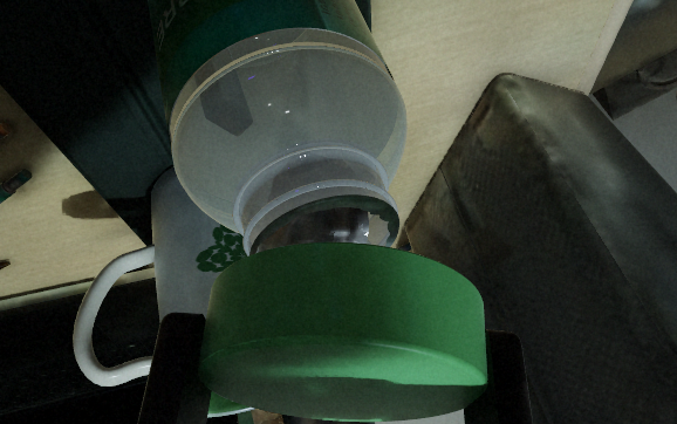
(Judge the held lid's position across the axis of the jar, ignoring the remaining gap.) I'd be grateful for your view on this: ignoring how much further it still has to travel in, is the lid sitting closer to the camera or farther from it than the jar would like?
closer
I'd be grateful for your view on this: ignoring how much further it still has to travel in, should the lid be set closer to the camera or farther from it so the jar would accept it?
farther
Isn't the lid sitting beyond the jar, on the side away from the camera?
No
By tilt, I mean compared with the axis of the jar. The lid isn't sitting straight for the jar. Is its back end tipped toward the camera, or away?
Toward
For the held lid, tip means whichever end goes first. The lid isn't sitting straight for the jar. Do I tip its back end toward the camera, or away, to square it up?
Away
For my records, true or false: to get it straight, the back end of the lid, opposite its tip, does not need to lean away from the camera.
False
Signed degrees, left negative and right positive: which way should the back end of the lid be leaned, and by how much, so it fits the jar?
+19°
